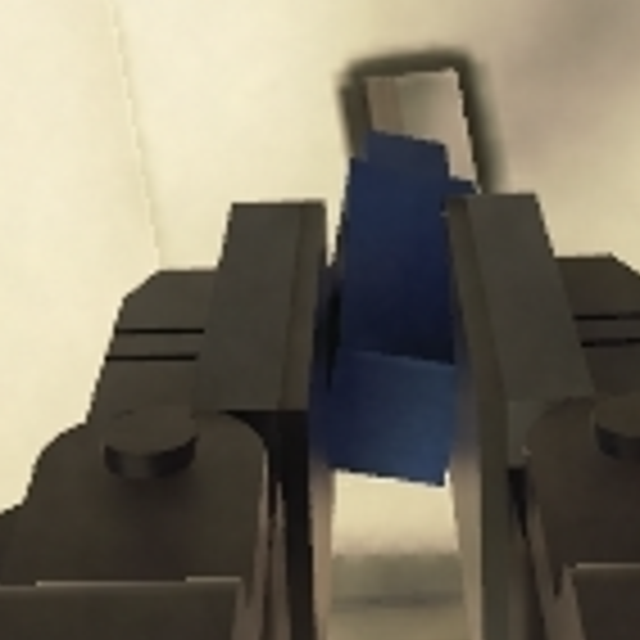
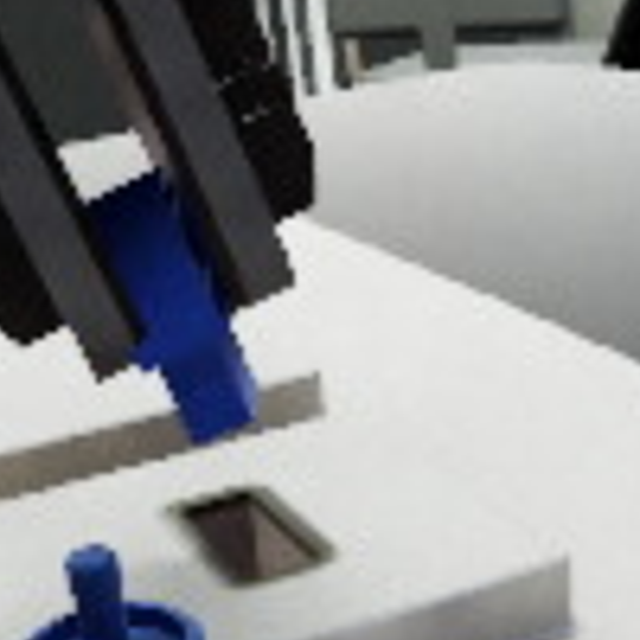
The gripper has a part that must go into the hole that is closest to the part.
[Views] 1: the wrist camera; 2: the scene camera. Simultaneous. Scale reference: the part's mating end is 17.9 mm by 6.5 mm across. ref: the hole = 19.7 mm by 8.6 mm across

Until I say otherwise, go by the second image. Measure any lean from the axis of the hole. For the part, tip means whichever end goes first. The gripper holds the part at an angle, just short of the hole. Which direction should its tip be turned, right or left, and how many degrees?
Left, 16.8 degrees
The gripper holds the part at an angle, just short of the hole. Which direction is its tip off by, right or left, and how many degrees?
Right, 16.8 degrees
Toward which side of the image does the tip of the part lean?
Right
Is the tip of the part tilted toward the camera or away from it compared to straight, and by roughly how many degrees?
Toward the camera, 9.4°
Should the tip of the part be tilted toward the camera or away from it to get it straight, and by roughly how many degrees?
Away from the camera, 9.4°
